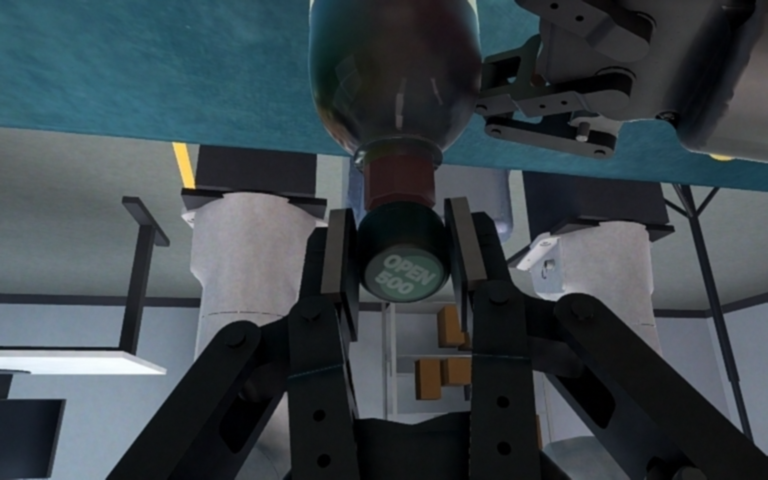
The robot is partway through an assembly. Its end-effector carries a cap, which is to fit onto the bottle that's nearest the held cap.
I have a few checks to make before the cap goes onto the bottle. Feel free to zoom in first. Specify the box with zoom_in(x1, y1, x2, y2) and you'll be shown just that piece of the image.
zoom_in(330, 160, 500, 330)
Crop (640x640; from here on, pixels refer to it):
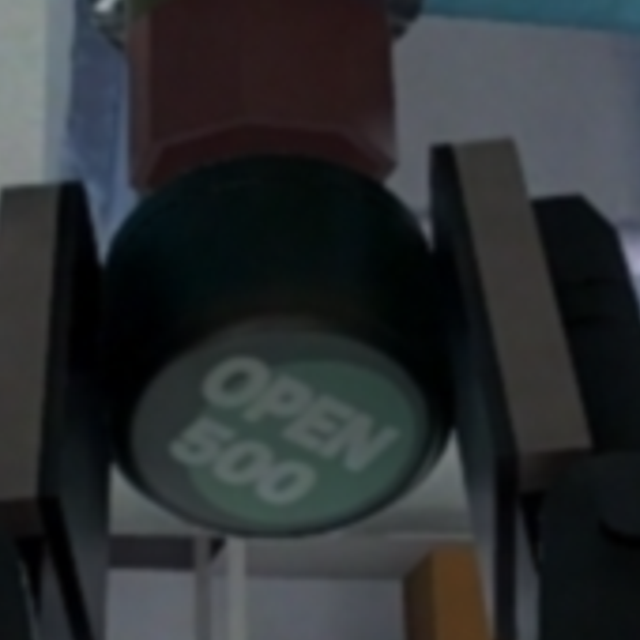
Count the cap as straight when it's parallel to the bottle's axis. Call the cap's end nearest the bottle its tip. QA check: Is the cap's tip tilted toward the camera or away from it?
The tip is tilted 27° away from the camera.
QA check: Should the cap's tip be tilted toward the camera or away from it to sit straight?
The tip should be tilted 27° toward the camera.
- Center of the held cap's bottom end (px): (267,282)
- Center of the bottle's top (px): (261,176)
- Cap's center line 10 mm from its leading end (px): (273,360)
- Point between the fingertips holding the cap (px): (267,292)
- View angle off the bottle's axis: 66°
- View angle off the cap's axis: 42°
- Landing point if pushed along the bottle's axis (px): (264,177)
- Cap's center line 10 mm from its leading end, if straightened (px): (270,388)
